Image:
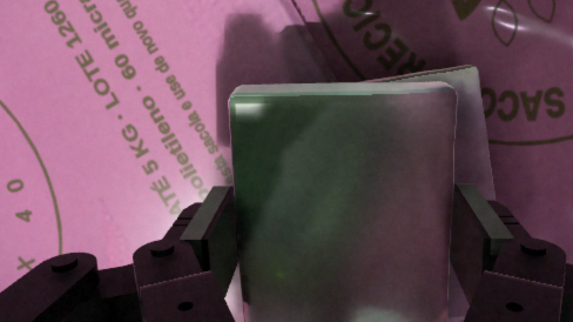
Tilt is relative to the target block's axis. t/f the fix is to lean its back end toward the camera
true

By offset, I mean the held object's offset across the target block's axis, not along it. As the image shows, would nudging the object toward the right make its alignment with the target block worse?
No

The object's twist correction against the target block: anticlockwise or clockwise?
The twist correction is anticlockwise.

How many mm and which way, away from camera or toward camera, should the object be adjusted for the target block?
9.5 mm away from the camera.

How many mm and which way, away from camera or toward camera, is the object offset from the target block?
9.5 mm toward the camera.
